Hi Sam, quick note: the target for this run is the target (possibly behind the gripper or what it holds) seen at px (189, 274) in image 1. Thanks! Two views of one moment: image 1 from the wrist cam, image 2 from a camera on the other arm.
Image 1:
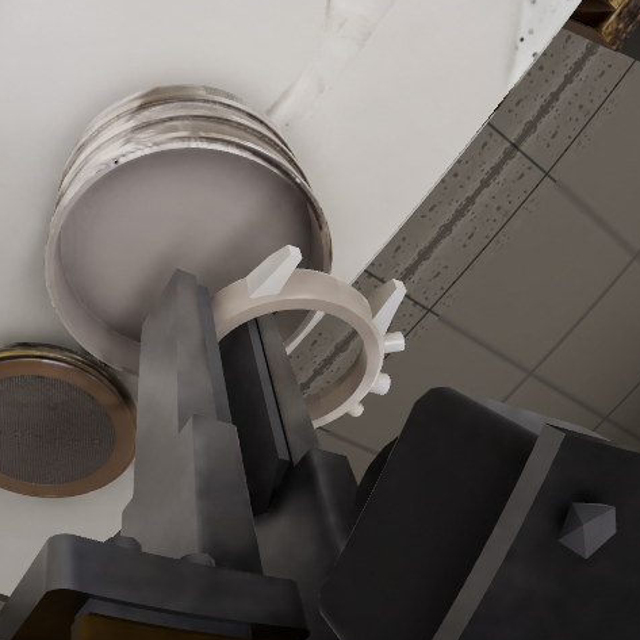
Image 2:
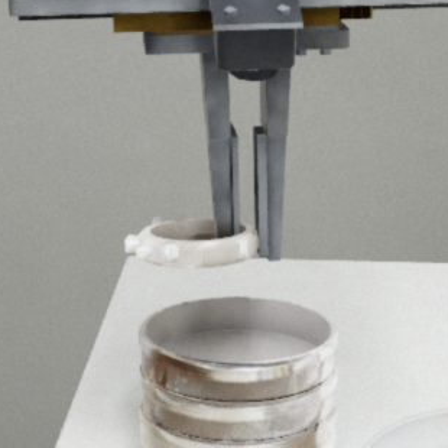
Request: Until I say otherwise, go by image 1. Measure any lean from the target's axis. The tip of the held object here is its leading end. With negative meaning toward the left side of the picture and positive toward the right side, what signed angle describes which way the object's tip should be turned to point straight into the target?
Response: -2°
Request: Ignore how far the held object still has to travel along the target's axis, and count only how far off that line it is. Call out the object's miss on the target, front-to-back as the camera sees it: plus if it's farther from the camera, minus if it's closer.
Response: +2.8 mm
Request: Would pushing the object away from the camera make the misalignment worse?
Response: Yes
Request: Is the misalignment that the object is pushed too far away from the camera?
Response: Yes
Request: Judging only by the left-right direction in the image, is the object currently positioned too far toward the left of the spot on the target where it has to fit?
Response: No
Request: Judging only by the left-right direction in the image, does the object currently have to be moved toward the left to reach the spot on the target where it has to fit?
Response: Yes
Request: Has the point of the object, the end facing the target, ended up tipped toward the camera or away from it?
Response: Toward the camera
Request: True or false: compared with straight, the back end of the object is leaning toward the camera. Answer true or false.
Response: false
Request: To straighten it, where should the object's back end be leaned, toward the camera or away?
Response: It should be leaned toward the camera.
